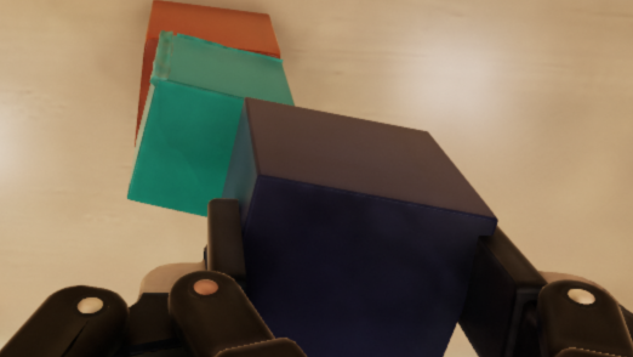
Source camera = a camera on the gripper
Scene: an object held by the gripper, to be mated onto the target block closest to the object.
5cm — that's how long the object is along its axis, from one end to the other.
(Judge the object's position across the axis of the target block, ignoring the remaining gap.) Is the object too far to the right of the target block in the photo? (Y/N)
Y

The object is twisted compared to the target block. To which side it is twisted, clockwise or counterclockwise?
Counterclockwise

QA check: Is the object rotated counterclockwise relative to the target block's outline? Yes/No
Yes

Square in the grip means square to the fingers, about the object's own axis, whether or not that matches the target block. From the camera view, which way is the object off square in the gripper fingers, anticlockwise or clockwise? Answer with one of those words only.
clockwise

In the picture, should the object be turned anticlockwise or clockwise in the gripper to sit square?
anticlockwise

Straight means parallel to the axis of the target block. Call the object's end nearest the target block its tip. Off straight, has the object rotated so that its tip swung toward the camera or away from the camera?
Away from the camera

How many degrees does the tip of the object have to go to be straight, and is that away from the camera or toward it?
5°, toward the camera

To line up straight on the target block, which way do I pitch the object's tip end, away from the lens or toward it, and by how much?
Toward the lens, 5°
